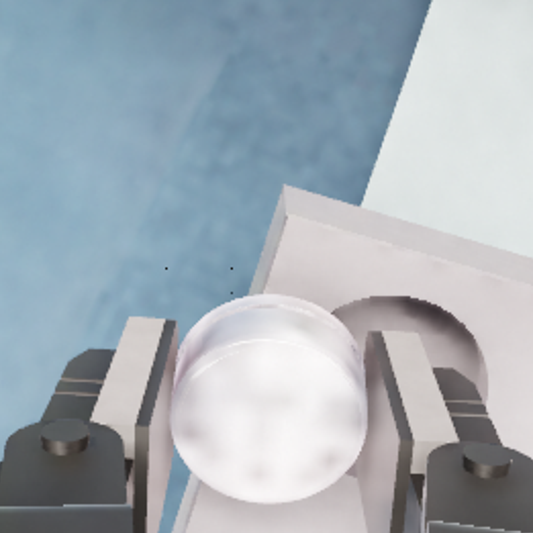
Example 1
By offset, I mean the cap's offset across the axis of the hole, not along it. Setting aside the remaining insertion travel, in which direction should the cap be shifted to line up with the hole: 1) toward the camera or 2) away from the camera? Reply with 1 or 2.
2
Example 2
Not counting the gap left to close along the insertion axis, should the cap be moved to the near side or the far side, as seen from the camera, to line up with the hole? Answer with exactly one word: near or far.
far
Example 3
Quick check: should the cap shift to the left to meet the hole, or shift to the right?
It should shift to the right.
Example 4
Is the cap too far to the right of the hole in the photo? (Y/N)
N
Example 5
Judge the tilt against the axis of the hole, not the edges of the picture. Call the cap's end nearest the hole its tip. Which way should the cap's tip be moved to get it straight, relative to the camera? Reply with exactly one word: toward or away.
away
